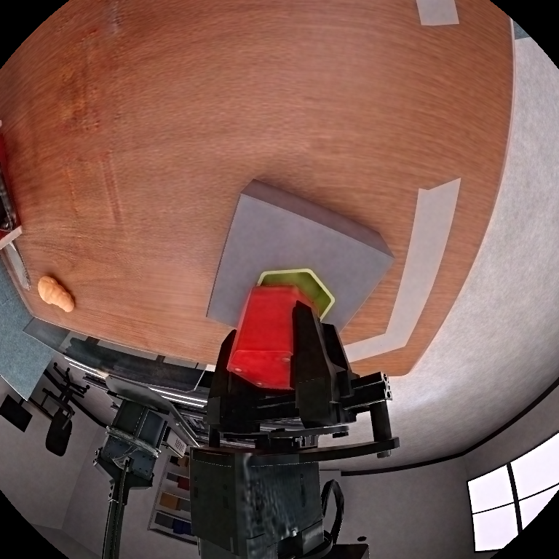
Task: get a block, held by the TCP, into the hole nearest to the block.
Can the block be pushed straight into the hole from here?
No. Tilt the block's back end 6 deg toward the viewer, pivoting on its leading end. Move the block 6.1 mm to the right and 3.2 mm toward the viewer. Then guide it straight in.
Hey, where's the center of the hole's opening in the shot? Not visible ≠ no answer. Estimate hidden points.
(291, 303)
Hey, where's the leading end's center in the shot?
(279, 310)
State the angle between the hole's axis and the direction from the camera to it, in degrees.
41
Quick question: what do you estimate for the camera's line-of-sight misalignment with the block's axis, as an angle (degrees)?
49
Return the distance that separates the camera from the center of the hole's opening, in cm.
13.7 cm
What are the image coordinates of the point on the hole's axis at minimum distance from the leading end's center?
(290, 307)
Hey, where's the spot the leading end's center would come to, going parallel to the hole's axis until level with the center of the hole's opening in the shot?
(280, 306)
